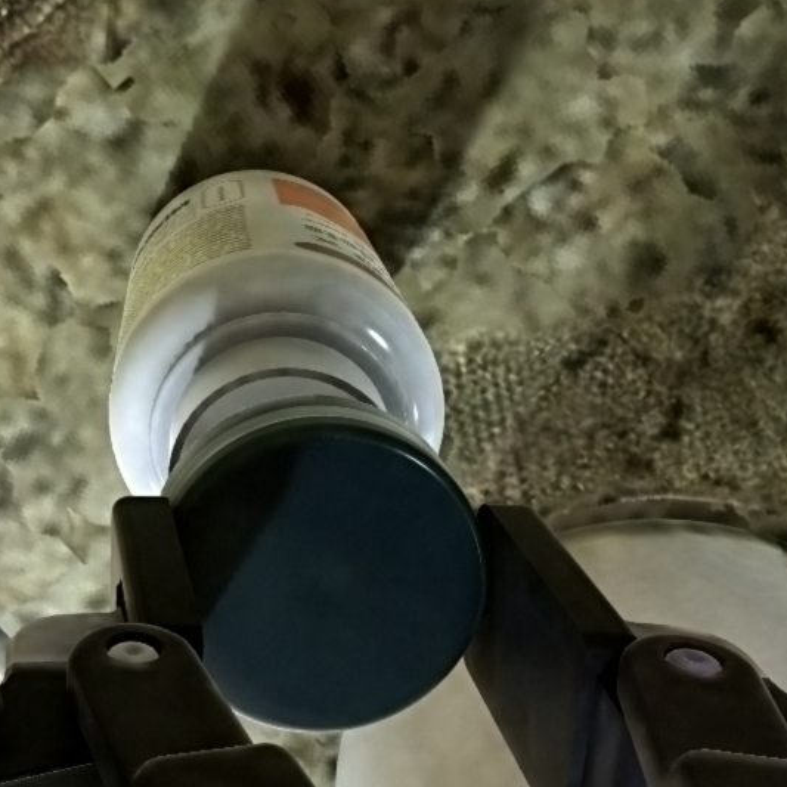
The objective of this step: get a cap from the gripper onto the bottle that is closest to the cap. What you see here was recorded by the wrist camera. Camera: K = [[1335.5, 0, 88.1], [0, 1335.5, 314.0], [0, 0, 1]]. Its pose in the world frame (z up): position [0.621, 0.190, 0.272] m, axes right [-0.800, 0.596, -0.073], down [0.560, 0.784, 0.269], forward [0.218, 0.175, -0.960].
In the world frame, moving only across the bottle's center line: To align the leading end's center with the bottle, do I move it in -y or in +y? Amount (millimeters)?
-y, 5 mm

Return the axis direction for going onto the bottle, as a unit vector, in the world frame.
[0.00, 0.00, -1.00]

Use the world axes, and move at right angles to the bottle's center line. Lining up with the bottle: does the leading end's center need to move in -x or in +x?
-x

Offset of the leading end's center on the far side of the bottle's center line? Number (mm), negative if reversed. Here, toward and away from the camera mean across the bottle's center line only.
5

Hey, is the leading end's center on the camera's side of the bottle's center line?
no

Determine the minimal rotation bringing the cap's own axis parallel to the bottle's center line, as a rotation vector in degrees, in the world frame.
[0, 4, 0]

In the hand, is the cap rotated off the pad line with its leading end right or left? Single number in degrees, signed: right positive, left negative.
2

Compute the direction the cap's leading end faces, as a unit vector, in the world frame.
[0.07, 0.00, -1.00]

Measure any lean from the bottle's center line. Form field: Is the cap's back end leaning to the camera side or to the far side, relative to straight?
The back end leans 2° to the camera side.

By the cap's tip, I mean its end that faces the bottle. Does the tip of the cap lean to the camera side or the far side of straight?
It leans to the far side, by 2°.

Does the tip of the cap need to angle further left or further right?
Further right

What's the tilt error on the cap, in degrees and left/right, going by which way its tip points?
4° left
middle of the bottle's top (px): [286, 479]
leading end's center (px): [306, 542]
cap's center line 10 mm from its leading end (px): [318, 575]
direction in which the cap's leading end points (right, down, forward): [0.01, -0.23, 0.97]
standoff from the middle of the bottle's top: 9 mm
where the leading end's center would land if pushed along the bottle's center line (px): [300, 514]
